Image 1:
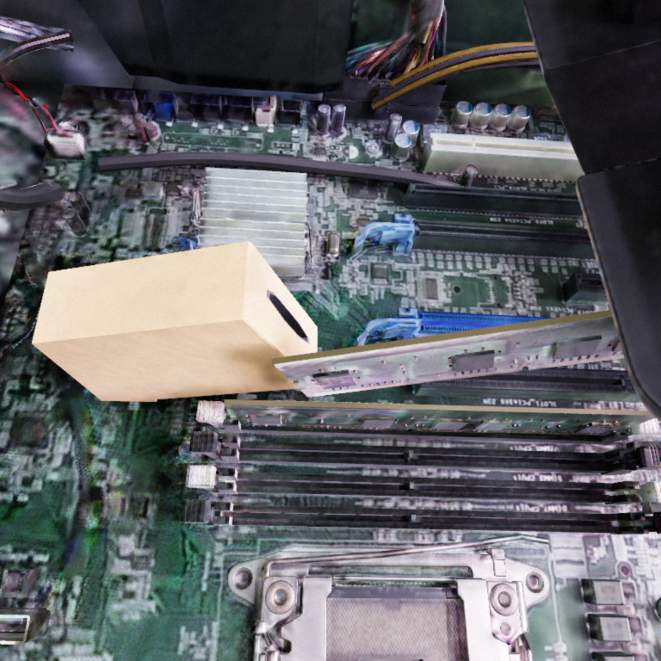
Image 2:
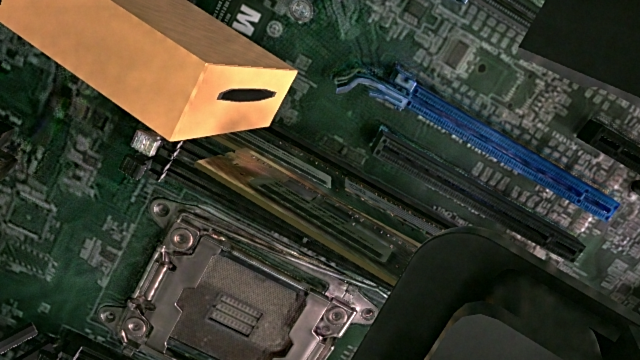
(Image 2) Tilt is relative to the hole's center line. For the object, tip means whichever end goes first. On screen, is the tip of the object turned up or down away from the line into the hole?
down
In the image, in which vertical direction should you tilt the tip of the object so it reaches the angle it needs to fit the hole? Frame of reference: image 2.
Up
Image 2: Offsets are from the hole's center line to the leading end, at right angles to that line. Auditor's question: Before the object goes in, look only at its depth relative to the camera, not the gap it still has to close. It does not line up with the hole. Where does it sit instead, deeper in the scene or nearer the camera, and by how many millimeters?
Deeper in the scene, 3.9 mm
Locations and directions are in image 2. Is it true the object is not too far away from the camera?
No
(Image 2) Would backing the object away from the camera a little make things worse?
Yes
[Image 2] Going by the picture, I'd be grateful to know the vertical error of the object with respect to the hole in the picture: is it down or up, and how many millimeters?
Down, 18.4 mm
